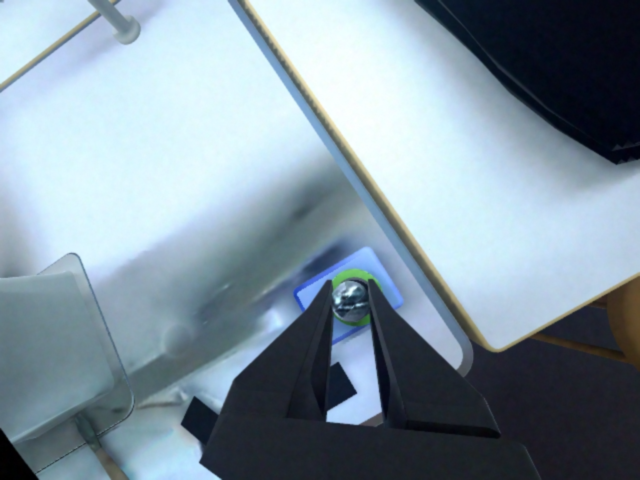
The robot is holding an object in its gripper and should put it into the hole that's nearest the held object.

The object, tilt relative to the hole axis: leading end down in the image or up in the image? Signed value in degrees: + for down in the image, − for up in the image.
3
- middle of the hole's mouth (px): (354, 297)
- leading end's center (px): (350, 299)
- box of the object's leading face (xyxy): [332, 280, 369, 318]
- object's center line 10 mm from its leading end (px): (350, 301)
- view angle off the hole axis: 10°
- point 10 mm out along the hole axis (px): (355, 300)
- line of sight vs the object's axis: 7°
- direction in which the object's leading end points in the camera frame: [0.16, 0.15, 0.98]

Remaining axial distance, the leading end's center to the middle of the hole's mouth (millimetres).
Hard to tell from nearly end-on: roughly 0 to 13 mm. A side view would help.
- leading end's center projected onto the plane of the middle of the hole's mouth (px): (350, 296)
